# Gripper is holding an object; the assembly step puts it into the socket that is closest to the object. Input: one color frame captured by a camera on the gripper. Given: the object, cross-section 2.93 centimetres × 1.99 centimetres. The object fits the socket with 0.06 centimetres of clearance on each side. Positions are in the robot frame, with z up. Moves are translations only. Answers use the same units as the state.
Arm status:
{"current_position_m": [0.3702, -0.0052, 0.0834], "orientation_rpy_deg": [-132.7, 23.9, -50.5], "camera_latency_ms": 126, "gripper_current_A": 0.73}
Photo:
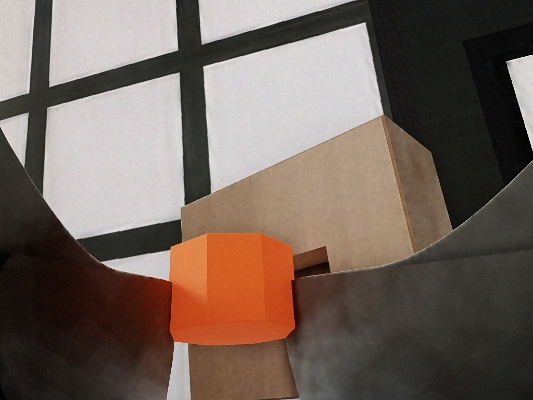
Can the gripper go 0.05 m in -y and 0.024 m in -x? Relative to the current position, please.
[-0.0240, -0.0500, 0.0000]

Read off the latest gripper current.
0.73 A
